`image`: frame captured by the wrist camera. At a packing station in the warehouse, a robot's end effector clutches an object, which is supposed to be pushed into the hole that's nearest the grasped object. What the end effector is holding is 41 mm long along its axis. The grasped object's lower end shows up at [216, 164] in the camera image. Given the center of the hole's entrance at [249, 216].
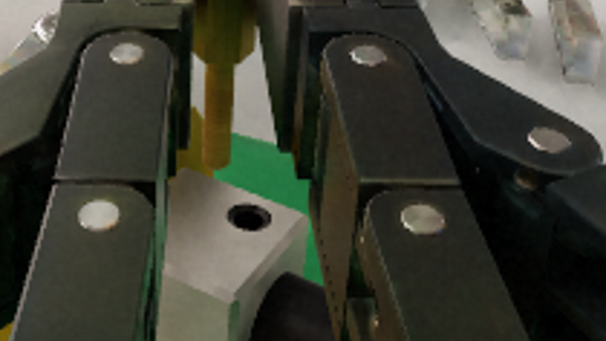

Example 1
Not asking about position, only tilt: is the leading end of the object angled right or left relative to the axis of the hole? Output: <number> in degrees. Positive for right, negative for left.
+1
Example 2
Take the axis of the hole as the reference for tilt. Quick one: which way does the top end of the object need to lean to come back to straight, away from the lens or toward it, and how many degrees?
Away from the lens, 3°
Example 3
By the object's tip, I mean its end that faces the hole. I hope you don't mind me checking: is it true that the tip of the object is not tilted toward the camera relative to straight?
Yes
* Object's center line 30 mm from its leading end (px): [222, 12]
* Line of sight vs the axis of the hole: 54 degrees
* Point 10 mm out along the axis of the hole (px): [252, 168]
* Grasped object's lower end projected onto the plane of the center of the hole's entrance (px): [212, 213]
